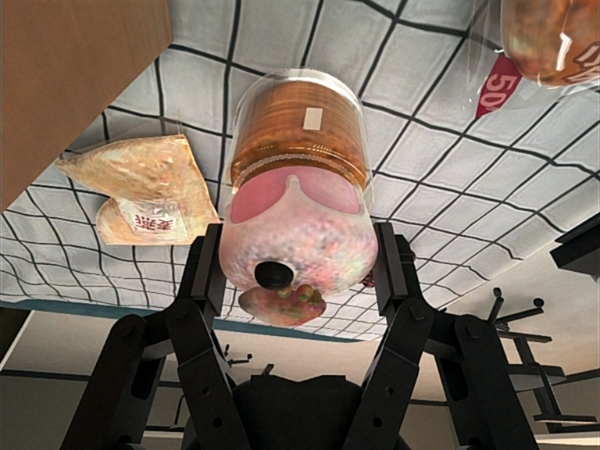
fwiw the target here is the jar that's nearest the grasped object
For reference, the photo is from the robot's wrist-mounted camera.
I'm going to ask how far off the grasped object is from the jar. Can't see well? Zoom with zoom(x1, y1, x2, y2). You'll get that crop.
zoom(130, 30, 490, 390)
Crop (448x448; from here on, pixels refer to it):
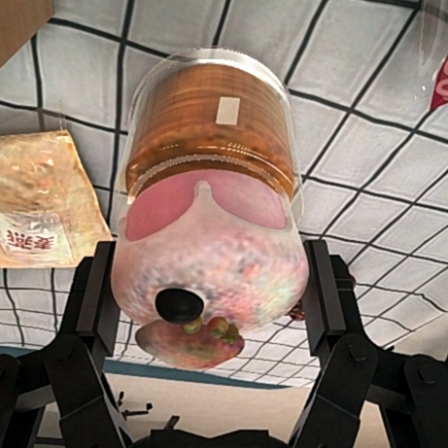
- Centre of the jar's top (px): (208, 218)
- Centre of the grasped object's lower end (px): (209, 223)
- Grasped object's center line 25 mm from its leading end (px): (213, 276)
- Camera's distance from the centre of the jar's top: 16.1 cm
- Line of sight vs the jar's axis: 49°
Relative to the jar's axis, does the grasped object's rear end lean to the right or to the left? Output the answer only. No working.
Right
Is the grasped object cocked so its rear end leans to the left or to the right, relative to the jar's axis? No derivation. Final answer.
Right
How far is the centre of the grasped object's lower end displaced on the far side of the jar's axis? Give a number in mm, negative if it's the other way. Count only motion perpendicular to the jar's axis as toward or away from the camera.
-4.4
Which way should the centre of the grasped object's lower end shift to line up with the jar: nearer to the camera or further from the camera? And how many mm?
4.4 mm further
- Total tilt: 6°
